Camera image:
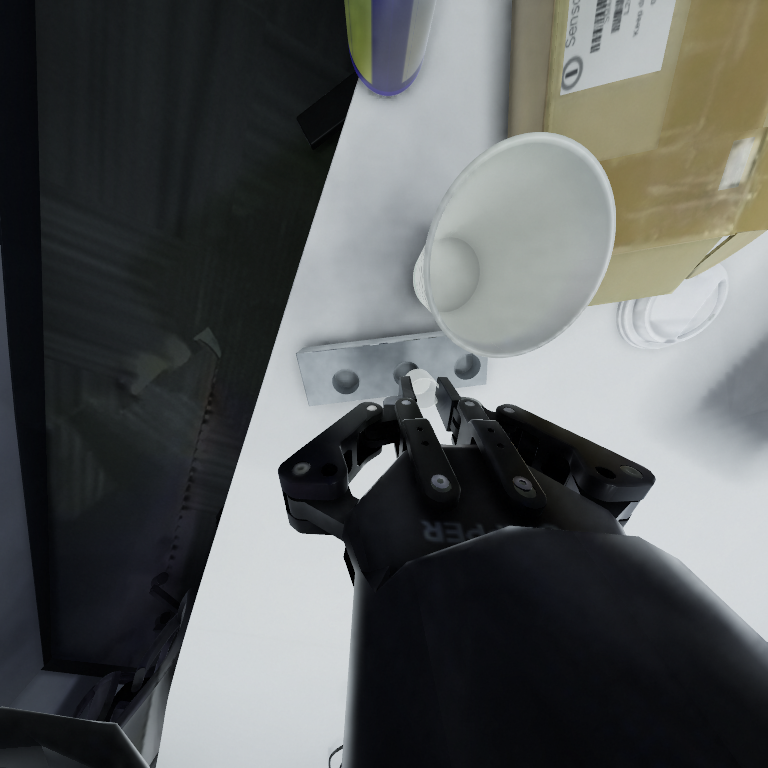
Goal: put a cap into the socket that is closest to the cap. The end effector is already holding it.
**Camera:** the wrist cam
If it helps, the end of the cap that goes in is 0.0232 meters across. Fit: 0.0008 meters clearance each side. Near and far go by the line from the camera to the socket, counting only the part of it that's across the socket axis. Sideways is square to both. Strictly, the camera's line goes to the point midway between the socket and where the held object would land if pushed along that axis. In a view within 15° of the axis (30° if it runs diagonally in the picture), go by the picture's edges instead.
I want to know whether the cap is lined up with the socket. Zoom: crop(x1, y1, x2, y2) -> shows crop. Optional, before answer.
crop(370, 340, 470, 440)
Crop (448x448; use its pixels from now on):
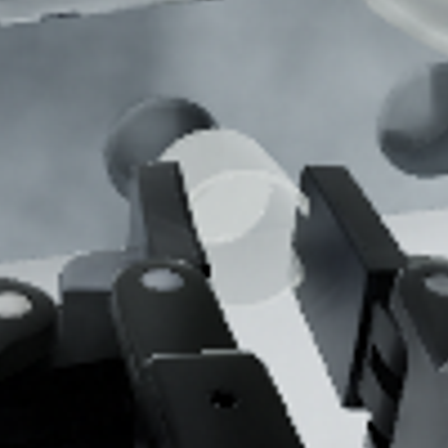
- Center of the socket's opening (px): (164, 155)
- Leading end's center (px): (212, 187)
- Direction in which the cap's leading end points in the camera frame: [-0.02, -0.30, 0.95]
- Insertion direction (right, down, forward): [-0.06, -0.36, 0.93]
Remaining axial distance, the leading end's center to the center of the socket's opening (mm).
Can't tell exactly at this size: probably 9 to 31 mm. A closer look would help.
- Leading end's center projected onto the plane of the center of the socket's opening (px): (188, 142)
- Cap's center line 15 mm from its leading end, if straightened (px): (229, 219)
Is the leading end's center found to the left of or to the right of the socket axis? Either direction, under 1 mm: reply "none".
Right
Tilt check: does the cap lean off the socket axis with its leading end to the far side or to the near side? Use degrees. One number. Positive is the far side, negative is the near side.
4.1
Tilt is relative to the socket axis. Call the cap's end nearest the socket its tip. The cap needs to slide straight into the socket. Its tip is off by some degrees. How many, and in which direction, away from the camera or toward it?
4.1 degrees, away from the camera.
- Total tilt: 4.1°
